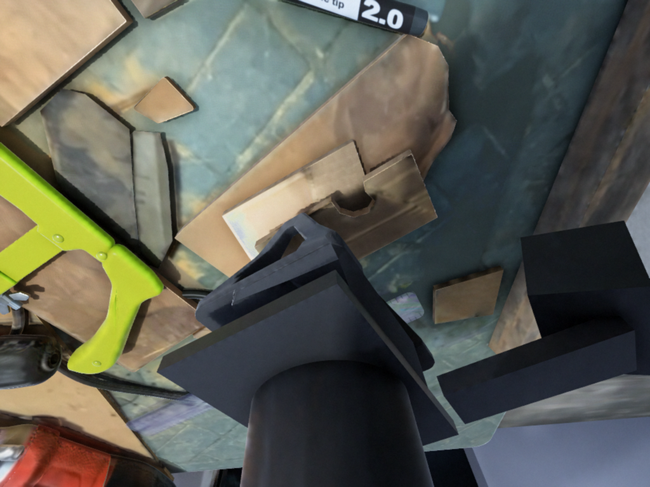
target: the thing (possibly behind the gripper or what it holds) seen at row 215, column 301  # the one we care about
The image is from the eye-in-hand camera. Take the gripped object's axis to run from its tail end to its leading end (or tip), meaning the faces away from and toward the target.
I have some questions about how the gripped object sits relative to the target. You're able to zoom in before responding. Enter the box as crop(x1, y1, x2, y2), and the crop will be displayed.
crop(180, 50, 570, 440)
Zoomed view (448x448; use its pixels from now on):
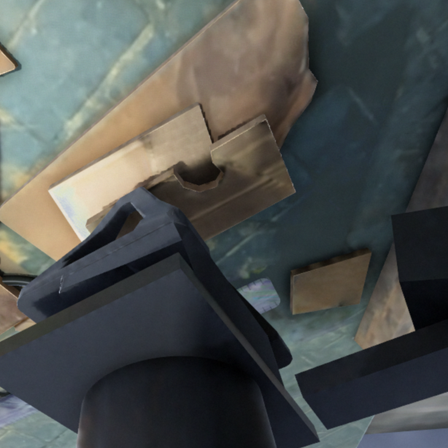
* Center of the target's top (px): (139, 189)
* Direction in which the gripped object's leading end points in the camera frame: [-0.09, -0.55, 0.83]
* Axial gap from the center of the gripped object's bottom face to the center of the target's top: 17.2 mm
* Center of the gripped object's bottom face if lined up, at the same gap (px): (139, 205)
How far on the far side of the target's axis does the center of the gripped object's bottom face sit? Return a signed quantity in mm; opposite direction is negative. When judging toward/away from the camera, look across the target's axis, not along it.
2.7
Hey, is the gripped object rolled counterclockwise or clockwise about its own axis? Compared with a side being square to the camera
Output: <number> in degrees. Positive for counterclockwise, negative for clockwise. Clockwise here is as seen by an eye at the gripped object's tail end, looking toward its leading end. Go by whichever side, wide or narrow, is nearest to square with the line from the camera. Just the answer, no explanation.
17
